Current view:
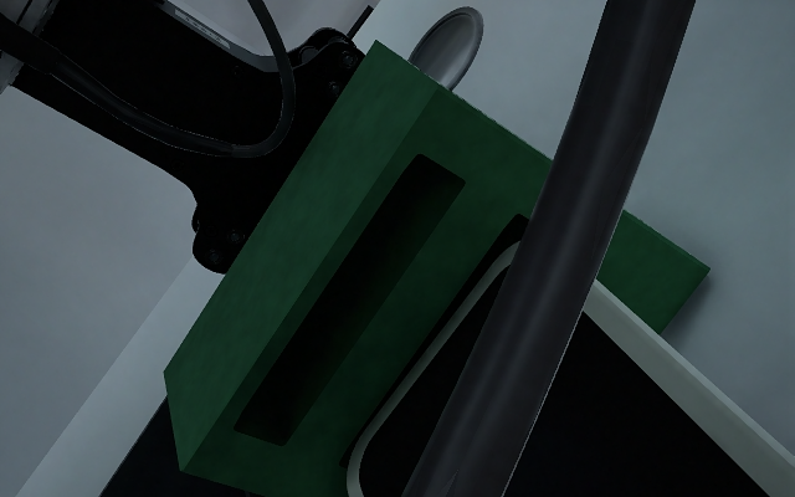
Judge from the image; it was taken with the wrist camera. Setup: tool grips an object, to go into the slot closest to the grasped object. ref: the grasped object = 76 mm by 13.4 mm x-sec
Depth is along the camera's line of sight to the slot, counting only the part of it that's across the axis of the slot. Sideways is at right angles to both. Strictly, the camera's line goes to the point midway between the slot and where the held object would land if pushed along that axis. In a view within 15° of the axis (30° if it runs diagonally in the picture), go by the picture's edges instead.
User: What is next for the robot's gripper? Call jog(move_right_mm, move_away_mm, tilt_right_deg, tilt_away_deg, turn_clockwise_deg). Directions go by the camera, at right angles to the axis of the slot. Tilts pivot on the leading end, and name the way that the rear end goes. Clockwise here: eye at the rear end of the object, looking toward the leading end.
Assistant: jog(0.3, -0.5, 2, 5, -2)
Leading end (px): [446, 357]
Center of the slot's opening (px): [445, 353]
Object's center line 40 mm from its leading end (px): [509, 458]
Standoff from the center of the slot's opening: 1.0 mm
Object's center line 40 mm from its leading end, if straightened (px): [521, 463]
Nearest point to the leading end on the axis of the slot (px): [446, 355]
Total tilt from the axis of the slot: 5°
